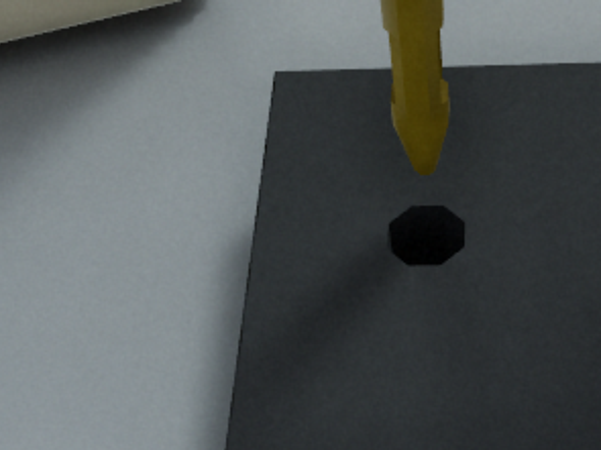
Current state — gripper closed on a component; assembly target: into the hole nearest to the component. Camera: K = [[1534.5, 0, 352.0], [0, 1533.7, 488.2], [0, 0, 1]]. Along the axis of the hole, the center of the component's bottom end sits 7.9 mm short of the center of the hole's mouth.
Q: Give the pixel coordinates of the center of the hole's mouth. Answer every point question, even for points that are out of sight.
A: (426, 235)
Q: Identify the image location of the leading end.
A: (425, 168)
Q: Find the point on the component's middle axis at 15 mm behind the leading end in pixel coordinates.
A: (418, 86)
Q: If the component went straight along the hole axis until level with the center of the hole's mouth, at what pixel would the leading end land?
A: (429, 208)
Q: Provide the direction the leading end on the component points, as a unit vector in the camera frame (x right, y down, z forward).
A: [0.10, 0.50, 0.86]
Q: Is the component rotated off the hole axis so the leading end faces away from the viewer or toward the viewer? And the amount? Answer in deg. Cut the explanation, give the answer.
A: 1.1° away
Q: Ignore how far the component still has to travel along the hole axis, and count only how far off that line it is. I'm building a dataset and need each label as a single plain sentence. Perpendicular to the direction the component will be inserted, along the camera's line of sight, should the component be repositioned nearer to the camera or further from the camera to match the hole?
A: It should be repositioned nearer to the camera.
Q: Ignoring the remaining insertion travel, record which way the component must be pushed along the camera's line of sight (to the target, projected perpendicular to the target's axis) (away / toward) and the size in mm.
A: Toward, 5 mm
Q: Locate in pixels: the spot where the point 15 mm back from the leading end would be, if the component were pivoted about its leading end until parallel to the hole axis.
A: (417, 84)
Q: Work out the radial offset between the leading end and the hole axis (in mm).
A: 5
